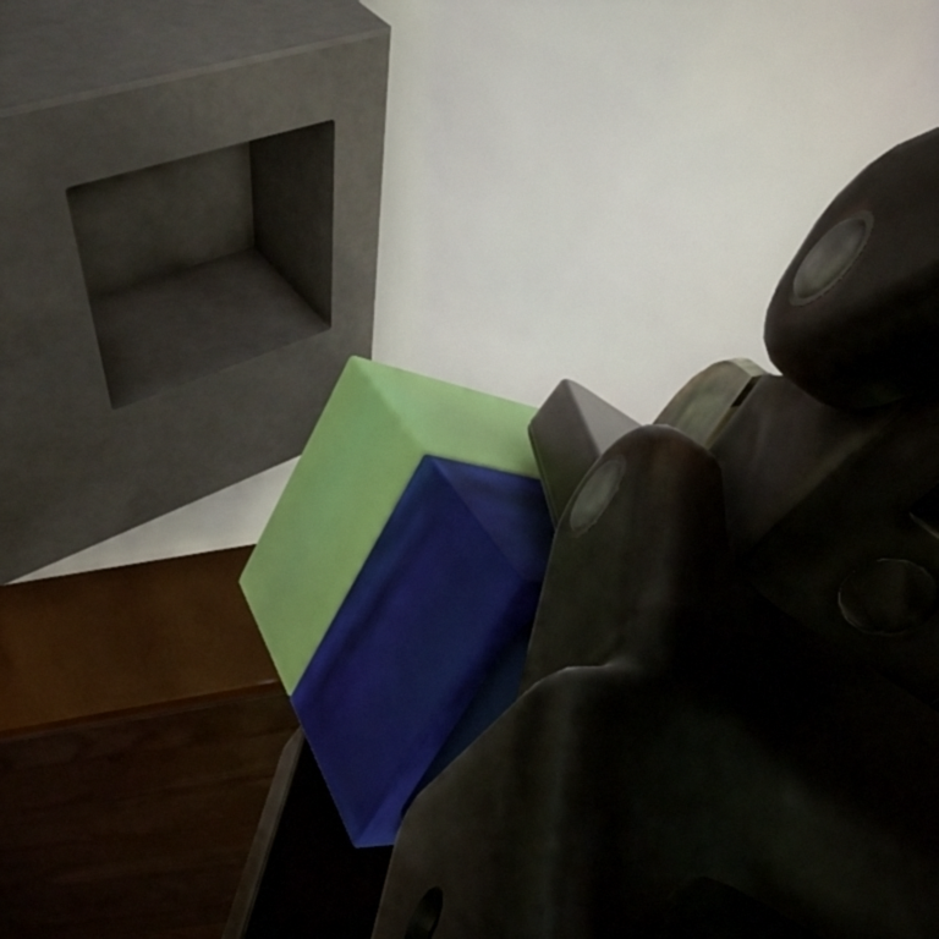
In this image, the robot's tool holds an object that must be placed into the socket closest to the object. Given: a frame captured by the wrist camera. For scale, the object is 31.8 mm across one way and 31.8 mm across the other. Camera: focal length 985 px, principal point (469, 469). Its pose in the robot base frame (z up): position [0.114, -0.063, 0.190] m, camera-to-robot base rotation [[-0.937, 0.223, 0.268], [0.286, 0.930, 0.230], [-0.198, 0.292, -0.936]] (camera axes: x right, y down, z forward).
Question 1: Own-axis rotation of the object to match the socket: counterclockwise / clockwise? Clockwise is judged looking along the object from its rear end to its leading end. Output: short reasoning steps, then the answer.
Across its leading end, its midline runs from (349, 593) to (464, 385)
Matched to the socket, that would run from (407, 586) to (399, 386)
So it's rolled about 31° clockwise
Answer: Counterclockwise
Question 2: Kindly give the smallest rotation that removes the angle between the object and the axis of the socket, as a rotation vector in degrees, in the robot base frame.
[-13, -9, -3]
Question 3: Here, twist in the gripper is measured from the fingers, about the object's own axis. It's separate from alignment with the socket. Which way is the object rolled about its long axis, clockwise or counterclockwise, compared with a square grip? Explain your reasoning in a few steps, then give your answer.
Across its leading end, its midline runs from (349, 593) to (464, 385)
Square in the fingers, that would run from (334, 590) to (478, 391)
So it's rolled about 8° counterclockwise
Answer: Counterclockwise
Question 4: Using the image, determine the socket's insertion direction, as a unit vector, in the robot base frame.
[0.55, -0.66, -0.52]
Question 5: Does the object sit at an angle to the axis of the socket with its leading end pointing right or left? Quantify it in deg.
5° right
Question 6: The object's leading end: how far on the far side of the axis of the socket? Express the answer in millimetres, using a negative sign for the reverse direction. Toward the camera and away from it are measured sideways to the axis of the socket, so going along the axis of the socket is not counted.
14.9
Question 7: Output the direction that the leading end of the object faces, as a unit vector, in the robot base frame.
[0.48, -0.49, -0.73]
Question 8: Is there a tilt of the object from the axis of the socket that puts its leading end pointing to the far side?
Yes
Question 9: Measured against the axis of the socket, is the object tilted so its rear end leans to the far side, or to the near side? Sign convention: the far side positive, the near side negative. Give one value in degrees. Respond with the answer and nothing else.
-16
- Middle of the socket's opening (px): (219, 270)
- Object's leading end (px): (404, 494)
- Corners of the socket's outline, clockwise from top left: (64, 188), (334, 118), (331, 328), (112, 410)
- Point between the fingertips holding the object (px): (494, 609)
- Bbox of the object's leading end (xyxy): [236, 352, 560, 603]
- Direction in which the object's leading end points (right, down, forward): [-0.44, -0.56, 0.70]
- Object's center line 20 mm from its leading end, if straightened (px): (504, 609)
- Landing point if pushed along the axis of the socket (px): (267, 336)
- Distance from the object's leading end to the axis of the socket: 14.9 mm
